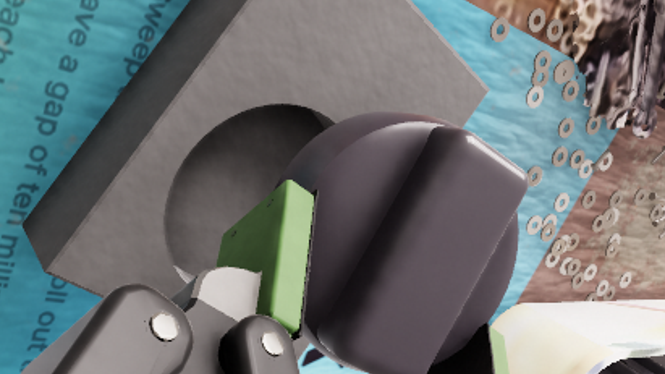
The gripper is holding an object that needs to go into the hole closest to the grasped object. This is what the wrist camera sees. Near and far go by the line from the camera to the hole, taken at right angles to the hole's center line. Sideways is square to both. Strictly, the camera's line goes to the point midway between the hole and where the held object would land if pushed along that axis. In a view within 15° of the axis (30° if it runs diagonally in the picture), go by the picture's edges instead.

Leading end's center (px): (382, 235)
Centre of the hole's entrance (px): (271, 209)
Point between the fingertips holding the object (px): (375, 273)
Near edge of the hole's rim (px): (190, 150)
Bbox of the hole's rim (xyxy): [164, 104, 362, 306]
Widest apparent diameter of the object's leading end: 249 px
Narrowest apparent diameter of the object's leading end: 218 px
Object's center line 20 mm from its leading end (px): (420, 254)
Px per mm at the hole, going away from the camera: 2.9
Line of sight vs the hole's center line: 34°
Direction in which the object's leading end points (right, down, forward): [-0.45, -0.15, 0.88]
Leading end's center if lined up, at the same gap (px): (348, 272)
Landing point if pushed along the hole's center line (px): (301, 178)
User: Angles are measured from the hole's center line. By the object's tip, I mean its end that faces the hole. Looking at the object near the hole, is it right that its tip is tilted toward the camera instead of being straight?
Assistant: No
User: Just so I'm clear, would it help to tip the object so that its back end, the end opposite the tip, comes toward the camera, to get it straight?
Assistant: No
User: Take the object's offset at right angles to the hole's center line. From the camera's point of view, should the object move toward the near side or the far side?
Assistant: Toward the near side.
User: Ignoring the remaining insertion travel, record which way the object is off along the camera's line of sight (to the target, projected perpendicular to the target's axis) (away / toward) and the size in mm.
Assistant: Away, 2 mm
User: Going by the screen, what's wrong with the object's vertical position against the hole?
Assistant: It's high
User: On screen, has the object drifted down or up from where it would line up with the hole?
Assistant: Up
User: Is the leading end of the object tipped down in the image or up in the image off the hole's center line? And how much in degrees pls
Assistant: 4° down
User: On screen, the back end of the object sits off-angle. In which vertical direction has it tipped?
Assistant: Up
